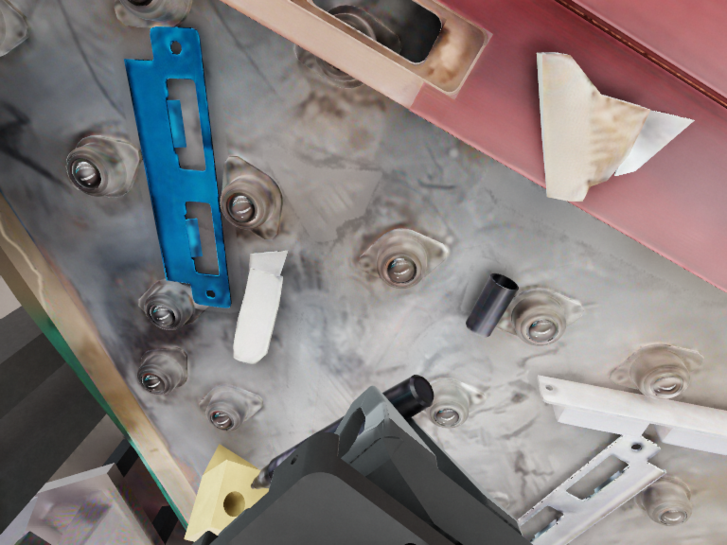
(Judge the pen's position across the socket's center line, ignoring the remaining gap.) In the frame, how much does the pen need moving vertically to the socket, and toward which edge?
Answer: 4.0 mm, toward the bottom edge
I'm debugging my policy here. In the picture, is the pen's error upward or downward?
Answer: Upward
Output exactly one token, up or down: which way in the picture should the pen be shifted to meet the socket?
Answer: down
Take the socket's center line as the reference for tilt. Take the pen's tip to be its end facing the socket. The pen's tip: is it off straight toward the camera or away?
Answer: Toward, by 3°.
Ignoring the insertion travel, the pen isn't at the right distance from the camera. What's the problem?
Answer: It's too far from the camera.
